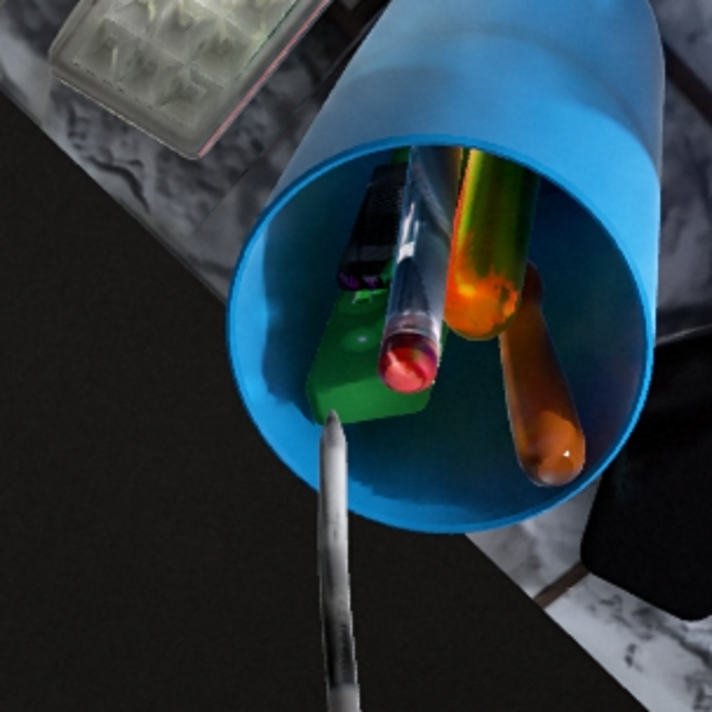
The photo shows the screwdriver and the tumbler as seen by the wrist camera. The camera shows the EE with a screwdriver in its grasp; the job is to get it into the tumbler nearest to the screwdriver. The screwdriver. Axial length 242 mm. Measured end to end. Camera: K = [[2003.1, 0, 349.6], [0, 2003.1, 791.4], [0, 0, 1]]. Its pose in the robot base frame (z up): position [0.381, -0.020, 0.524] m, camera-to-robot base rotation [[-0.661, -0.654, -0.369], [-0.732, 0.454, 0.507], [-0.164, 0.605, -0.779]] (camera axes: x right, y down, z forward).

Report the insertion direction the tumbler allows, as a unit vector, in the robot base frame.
[0.00, 0.00, -1.00]

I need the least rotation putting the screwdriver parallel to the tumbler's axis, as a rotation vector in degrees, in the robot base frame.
[-8, 12, 0]

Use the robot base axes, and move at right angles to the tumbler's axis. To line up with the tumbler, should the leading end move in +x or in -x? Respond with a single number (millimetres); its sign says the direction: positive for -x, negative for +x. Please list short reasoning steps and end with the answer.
Move right ≈ 14.8 mm, along [-0.85, -0.52, 0.00]
Move away from the camera ≈ -10.9 mm, along [-0.52, 0.85, 0.00]
x: 14.8 × -0.85 + -10.9 × -0.52 = -6.9 mm
Answer: 6.9

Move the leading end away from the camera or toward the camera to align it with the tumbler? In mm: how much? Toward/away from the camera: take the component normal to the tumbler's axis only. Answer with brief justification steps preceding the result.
Leading end at (331, 414), tumbler at (435, 348)
Gap along the axis ≈ 18.4 mm
Pushed straight in, it lands at (347, 371)
Its miss has a component of 51.0 px away from the camera
Scale that way ≈ 4.66 px/mm
Offset = 51.0 / 4.66 = 10.9 mm
Answer: toward, 10.9 mm
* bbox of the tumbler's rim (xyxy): [235, 147, 642, 526]
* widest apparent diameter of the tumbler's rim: 412 px
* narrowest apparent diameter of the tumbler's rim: 375 px
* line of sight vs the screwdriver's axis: 30°
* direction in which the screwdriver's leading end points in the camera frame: [-0.08, -0.65, 0.75]
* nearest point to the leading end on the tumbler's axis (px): (422, 390)
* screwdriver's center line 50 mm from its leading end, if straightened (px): (281, 548)
